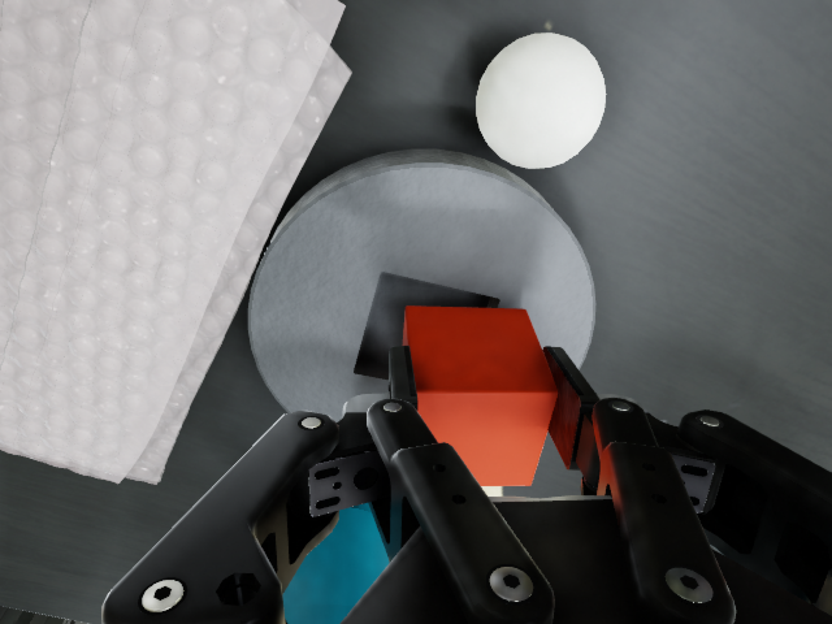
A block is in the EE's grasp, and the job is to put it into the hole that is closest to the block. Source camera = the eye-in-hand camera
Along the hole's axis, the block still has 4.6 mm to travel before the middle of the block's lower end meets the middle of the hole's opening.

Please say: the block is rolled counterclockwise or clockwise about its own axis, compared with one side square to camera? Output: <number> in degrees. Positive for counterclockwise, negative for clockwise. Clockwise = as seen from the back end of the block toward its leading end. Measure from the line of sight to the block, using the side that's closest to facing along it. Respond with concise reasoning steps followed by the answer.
Across its leading end, its midline runs from [401, 352] to [515, 354]
Square to the camera, that would run from [402, 364] to [516, 342]
So it's rolled about 15° clockwise
So: -15
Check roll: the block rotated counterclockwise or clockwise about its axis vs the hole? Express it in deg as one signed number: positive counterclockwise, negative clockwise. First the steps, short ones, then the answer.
Across its leading end, its midline runs from [401, 352] to [515, 354]
Matched to the hole, that would run from [403, 343] to [512, 363]
So it's rolled about 12° counterclockwise
So: 12
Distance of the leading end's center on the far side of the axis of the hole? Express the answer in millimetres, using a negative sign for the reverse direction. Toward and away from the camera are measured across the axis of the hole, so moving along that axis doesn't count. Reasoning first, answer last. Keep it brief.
Leading end at [459, 353], hole at [424, 337]
Gap along the axis ≈ 4.6 mm
Pushed straight in, it lands at [457, 347]
Its miss has a component of 15.5 px away from the camera
Scale that way ≈ 2.18 px/mm
Offset = 15.5 / 2.18 = 7.1 mm
So: 7.1
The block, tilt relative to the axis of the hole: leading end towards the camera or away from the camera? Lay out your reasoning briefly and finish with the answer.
If it were straight, the block would be seen about 35° from end-on
It's seen about 40° from end-on
Its back end leans 40 - 35 = 5° away from the camera, so its leading end points towards the camera
So: Towards
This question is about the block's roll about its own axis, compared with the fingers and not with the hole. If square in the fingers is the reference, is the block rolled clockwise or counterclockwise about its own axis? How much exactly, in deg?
Clockwise, 1°
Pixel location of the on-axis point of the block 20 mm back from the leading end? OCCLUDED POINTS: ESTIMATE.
[466, 390]
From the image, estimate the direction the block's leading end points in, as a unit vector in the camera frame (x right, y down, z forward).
[-0.06, -0.57, 0.82]
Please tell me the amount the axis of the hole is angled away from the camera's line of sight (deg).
33°
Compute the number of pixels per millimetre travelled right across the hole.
2.6
